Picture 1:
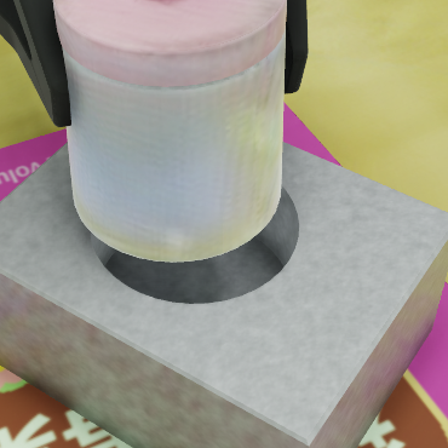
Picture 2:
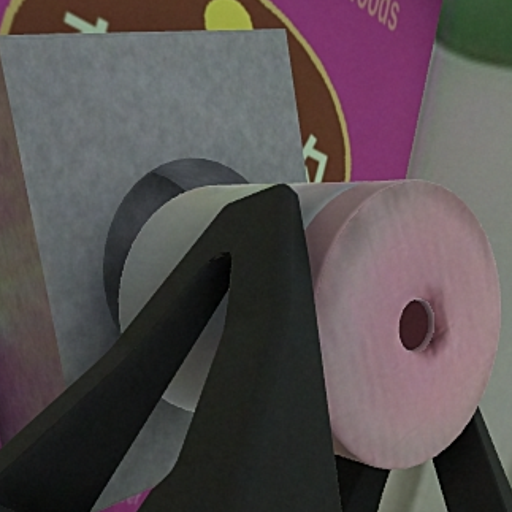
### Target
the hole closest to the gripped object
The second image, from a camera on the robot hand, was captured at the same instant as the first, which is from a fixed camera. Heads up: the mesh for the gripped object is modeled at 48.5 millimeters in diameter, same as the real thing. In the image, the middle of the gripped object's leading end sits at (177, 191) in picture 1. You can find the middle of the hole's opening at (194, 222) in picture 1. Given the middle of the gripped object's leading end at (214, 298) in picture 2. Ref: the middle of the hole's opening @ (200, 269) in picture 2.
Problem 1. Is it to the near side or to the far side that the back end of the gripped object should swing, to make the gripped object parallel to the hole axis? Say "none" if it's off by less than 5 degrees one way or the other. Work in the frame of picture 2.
none

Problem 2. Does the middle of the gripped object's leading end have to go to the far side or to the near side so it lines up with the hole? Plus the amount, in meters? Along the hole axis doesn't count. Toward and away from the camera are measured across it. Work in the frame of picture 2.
0.0003 m to the far side

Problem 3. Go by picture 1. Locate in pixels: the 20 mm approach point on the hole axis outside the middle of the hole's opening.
(194, 160)

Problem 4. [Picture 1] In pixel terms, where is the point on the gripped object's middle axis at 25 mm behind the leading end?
(174, 106)

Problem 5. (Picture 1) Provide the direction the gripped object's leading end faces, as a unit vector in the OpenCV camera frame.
[0.02, 0.74, 0.67]

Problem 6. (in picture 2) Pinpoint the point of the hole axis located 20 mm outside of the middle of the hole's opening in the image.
(260, 270)

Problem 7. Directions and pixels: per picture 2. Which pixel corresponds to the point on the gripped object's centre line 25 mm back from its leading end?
(291, 309)

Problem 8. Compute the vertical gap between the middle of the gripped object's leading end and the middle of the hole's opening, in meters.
0.0054

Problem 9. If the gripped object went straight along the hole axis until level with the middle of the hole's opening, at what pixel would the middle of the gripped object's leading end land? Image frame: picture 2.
(199, 298)

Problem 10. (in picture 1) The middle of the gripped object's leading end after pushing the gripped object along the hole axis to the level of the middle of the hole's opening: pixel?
(177, 207)

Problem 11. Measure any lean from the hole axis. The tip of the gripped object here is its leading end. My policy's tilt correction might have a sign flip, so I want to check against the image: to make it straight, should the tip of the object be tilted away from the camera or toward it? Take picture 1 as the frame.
The tip should be tilted away from the camera.

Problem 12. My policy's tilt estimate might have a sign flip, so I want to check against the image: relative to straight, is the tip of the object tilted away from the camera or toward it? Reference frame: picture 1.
The tip is tilted toward the camera.
